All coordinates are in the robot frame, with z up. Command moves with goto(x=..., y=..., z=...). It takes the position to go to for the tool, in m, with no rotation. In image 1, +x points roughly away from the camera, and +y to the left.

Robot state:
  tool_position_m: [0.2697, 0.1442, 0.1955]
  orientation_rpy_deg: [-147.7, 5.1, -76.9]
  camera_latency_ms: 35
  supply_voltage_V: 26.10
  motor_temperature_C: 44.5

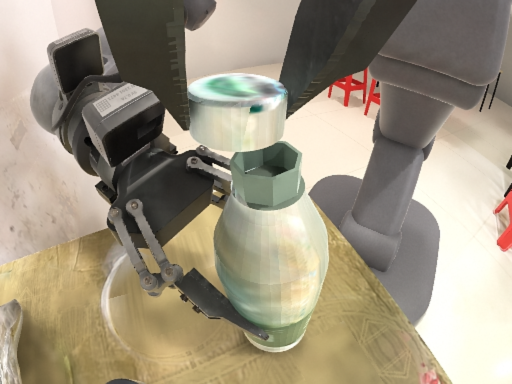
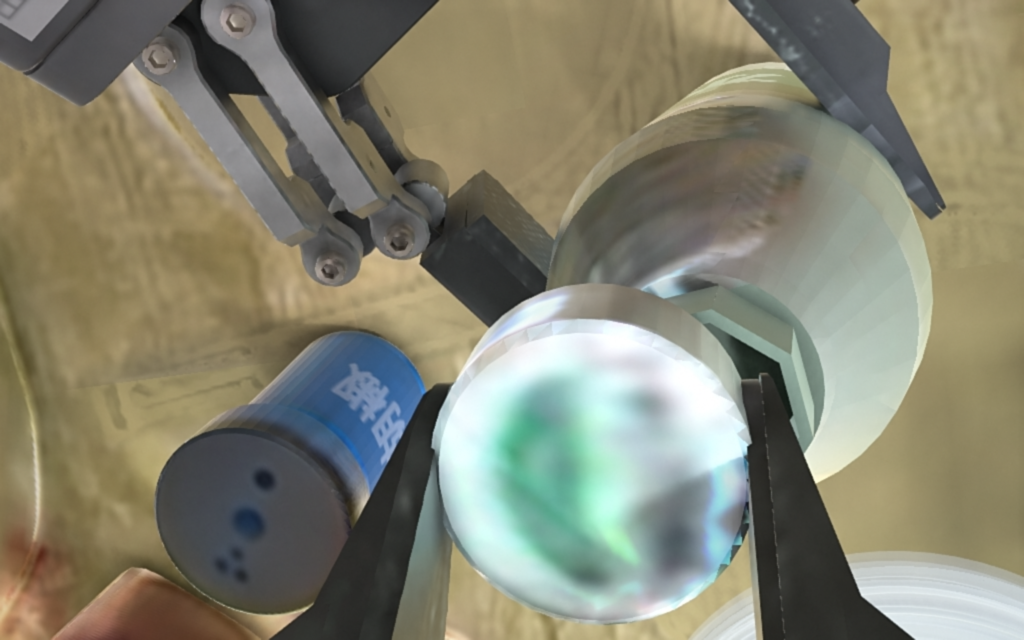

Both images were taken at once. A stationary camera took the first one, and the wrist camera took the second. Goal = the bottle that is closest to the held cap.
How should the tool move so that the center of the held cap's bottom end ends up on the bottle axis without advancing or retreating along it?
goto(x=0.2682, y=0.1352, z=0.1955)
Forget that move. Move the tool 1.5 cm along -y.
goto(x=0.2697, y=0.1292, z=0.1955)
